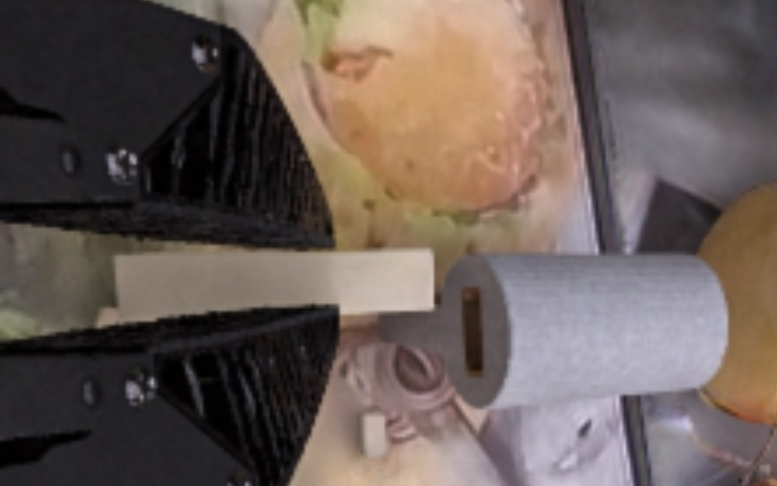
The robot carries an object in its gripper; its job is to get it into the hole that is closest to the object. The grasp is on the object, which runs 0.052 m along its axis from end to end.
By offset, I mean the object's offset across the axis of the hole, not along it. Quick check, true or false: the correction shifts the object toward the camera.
True

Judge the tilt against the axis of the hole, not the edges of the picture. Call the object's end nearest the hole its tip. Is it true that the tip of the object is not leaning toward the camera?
No

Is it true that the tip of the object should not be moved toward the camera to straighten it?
Yes

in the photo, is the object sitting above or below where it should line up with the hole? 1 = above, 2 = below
1

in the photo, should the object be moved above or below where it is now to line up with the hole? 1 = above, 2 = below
2
